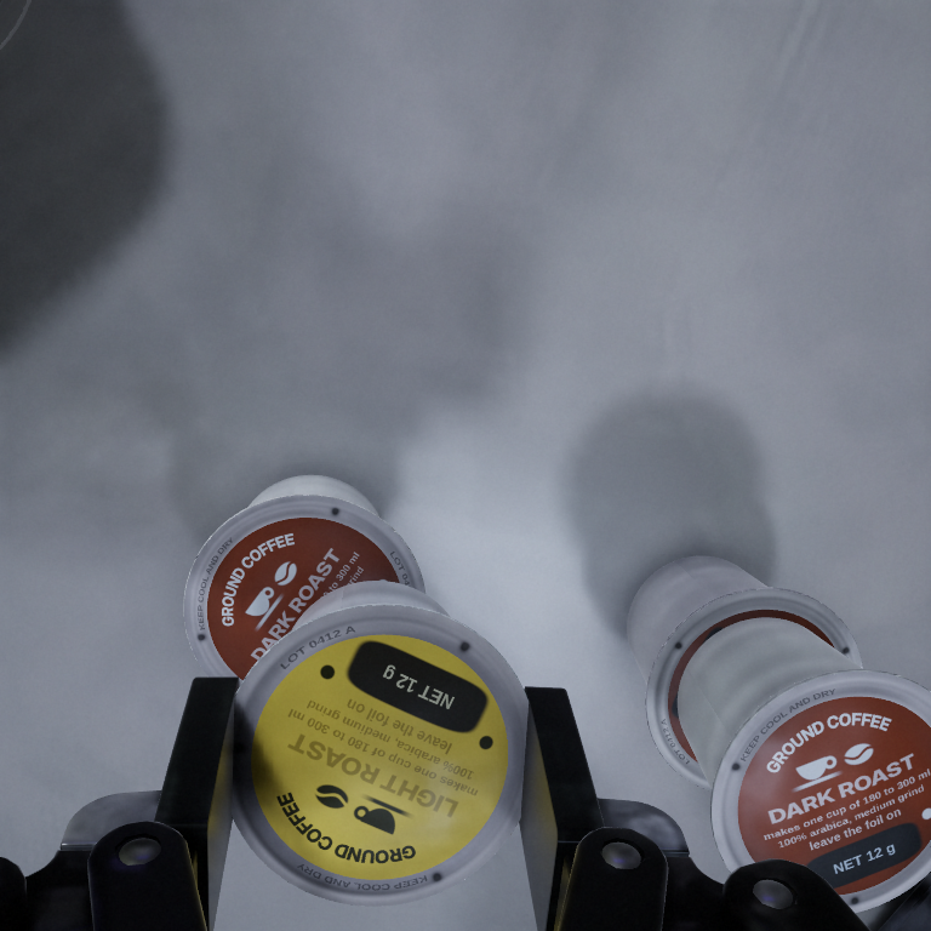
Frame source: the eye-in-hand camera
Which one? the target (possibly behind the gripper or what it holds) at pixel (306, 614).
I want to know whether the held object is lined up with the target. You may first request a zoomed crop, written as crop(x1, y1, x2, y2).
crop(60, 431, 560, 931)
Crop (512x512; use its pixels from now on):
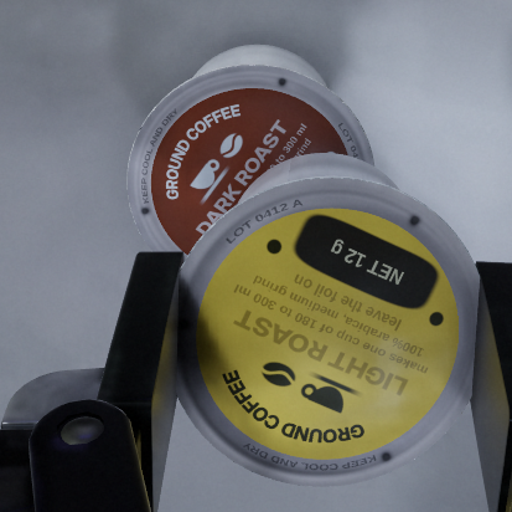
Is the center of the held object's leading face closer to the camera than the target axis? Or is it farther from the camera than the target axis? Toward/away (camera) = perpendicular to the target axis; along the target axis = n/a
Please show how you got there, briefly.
Leading end at [322, 244], target at [253, 187]
Gap along the axis ≈ 13.6 mm
Pushed straight on, it lands at [320, 217]
Its miss has a component of 31.1 px farther from the camera
Scale that way ≈ 4.58 px/mm
Offset = 31.1 / 4.58 = 6.8 mm
So: farther
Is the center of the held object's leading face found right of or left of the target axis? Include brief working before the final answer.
Leading end at [322, 244], target at [253, 187]
Gap along the axis ≈ 13.6 mm
Pushed straight on, it lands at [320, 217]
Its miss has a component of 67.4 px right
Scale that way ≈ 4.91 px/mm
Offset = 67.4 / 4.91 = 13.7 mm
So: right
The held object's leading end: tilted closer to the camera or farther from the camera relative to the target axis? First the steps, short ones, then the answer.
If it were straight, the held object would be seen about 24° from end-on
It's seen about 18° from end-on
Its rear end leans 24 - 18 = 6° closer to the camera, so its leading end points farther from the camera
So: farther
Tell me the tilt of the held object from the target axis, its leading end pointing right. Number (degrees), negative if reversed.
1
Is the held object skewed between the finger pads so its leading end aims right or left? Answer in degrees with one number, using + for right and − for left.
-1
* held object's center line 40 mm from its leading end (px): [328, 323]
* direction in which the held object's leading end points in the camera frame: [-0.10, -0.13, 0.99]
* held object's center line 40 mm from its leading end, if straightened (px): [330, 347]
